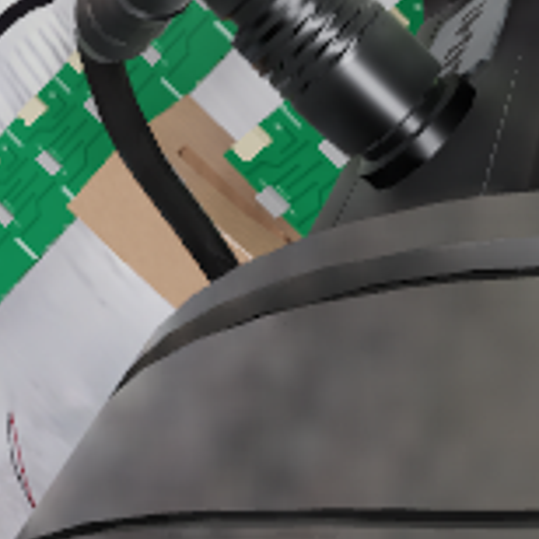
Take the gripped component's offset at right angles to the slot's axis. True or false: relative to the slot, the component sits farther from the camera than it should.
True
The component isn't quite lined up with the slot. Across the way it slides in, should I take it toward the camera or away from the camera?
toward
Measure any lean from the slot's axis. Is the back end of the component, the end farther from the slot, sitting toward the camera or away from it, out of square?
Toward the camera
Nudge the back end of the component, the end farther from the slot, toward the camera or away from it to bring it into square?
Away from it
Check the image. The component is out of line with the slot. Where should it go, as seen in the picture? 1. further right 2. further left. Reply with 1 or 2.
2
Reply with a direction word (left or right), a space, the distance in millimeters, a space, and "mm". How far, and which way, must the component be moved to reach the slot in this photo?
left 6.0 mm
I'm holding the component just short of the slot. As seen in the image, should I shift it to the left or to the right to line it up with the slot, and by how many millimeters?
To the left, 6.0 mm
